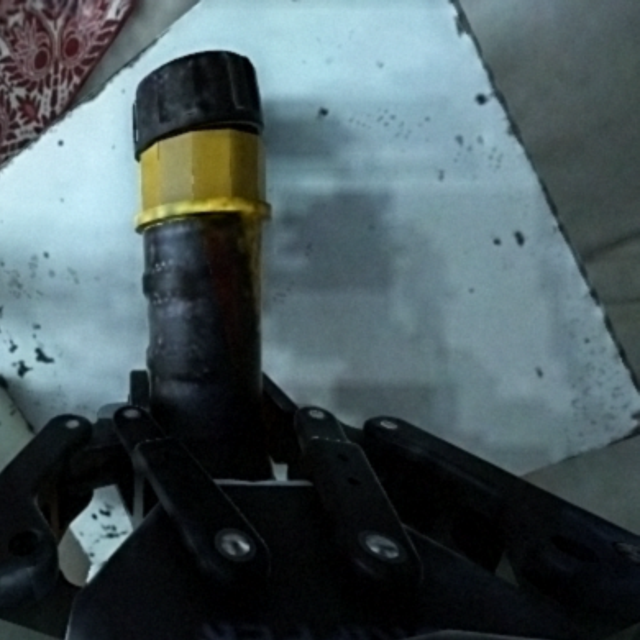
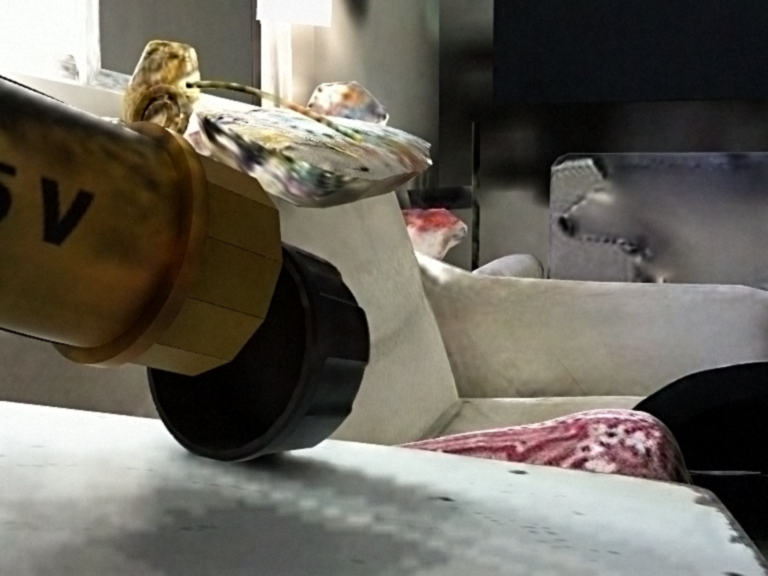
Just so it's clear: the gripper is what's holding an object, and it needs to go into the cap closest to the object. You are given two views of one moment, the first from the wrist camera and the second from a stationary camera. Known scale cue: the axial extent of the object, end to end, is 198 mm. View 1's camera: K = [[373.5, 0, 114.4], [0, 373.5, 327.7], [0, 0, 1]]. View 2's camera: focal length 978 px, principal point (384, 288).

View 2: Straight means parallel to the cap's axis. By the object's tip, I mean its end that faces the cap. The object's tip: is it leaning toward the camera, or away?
toward
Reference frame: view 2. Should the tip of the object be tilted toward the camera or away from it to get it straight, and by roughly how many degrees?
Away from the camera, 5°
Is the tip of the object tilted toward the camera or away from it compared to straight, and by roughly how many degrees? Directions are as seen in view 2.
Toward the camera, 5°
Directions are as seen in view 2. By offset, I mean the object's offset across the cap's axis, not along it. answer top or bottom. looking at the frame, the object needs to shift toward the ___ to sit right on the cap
bottom
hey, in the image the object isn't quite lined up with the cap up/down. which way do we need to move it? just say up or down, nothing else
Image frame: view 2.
down
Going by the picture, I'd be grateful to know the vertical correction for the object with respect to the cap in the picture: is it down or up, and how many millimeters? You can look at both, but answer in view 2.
Down, 15.1 mm
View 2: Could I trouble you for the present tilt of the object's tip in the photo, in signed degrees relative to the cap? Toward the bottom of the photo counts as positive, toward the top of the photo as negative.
+5°
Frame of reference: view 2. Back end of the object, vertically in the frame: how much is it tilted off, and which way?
5°, up
